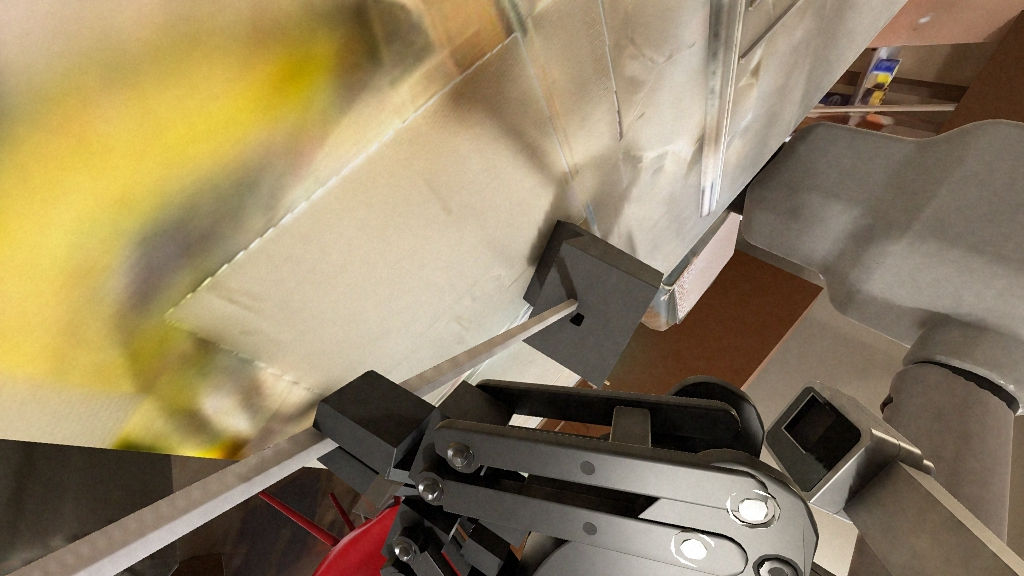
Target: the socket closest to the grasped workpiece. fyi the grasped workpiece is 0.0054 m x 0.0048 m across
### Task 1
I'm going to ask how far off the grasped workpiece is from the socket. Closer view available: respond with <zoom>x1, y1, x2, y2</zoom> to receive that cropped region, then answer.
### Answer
<zoom>510, 250, 610, 350</zoom>
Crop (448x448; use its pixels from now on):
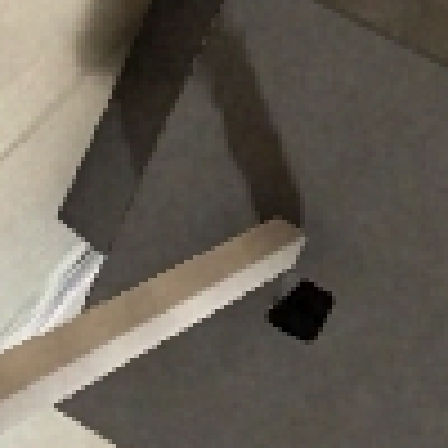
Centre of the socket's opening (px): [299, 308]
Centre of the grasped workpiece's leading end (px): [282, 243]
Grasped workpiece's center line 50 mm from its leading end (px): [106, 336]
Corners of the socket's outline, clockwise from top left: [288, 269], [337, 296], [311, 347], [262, 319]
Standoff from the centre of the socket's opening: 3.1 mm
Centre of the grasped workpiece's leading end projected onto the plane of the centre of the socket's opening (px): [288, 237]

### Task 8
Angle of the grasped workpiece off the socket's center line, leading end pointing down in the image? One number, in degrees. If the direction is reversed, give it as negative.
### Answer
+1

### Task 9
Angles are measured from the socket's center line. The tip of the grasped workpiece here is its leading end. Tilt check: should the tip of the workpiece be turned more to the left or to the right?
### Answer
left

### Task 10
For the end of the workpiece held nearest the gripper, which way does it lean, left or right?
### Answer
left

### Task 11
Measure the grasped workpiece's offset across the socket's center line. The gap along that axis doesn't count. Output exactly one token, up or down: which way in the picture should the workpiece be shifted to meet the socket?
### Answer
down

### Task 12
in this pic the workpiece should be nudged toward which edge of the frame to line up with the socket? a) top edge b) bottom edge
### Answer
b

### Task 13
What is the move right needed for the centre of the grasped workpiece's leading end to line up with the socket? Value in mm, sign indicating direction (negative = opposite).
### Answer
+1.8

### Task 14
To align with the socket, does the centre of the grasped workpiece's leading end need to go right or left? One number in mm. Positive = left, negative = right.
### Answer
-1.8
